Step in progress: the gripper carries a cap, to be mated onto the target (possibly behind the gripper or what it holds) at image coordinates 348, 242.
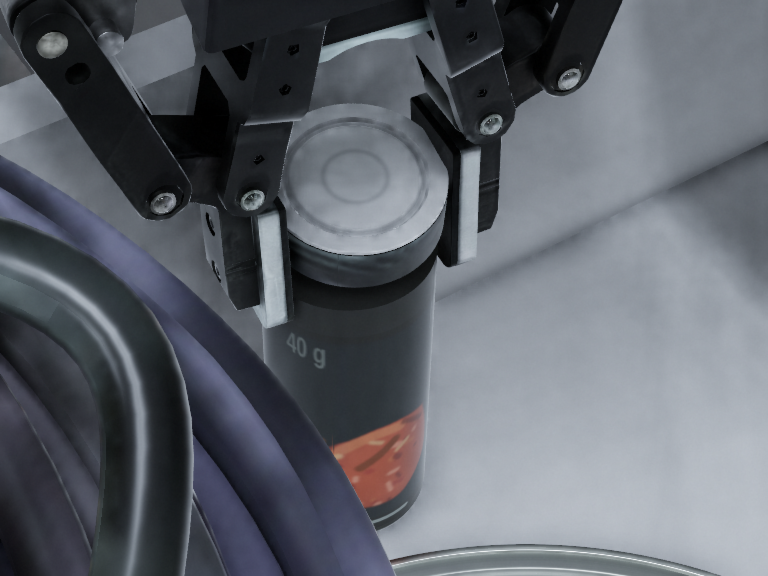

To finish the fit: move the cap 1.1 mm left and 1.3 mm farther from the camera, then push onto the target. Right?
No. That move goes the wrong way. Swing the cap's top 2° left and 8° farther from the camera, pivoting on its leading end. Shift the cap 1.1 mm left and 1.3 mm closer to the camera. Then slide it straight on.
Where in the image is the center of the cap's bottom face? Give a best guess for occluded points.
(352, 211)
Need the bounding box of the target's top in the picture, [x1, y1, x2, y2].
[258, 178, 437, 310]
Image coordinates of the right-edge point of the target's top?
(438, 242)
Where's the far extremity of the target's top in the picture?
(348, 177)
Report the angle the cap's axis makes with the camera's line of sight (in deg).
36°
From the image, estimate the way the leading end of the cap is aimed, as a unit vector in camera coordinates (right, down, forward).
[-0.05, 0.55, 0.83]
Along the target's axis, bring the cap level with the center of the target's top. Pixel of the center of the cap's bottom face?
(352, 238)
